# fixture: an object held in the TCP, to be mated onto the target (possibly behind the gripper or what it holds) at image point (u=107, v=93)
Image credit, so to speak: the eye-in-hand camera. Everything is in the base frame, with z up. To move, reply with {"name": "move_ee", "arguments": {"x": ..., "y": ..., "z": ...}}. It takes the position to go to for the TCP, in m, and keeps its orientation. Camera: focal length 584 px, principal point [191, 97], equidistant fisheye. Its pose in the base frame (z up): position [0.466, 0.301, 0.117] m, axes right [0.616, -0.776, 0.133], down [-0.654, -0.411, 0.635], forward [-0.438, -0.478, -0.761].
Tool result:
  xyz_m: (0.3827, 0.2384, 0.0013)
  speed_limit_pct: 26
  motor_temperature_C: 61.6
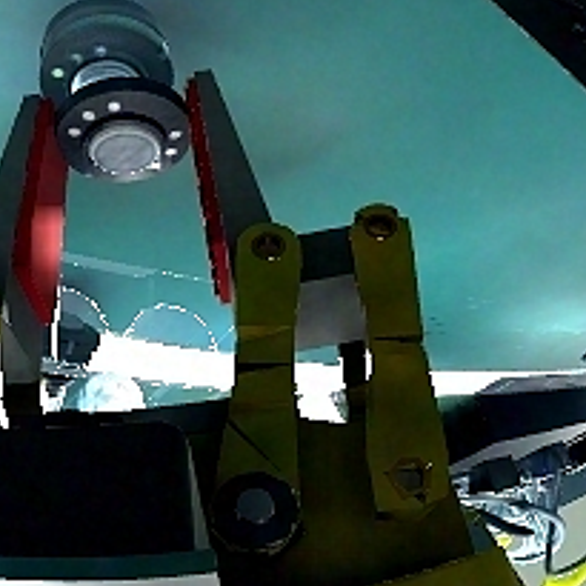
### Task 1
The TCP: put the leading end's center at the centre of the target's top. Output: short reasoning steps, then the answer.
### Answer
Now at (0.3827, 0.2384, 0.0013)
Move by (0.0040, 0.0076, -0.0042)
x: 0.3827 + 0.0040 = 0.3867
y: 0.2384 + 0.0076 = 0.2460
z: 0.0013 - 0.0042 = -0.0029
Answer: {"name": "move_ee", "arguments": {"x": 0.3867, "y": 0.2460, "z": -0.0029}}
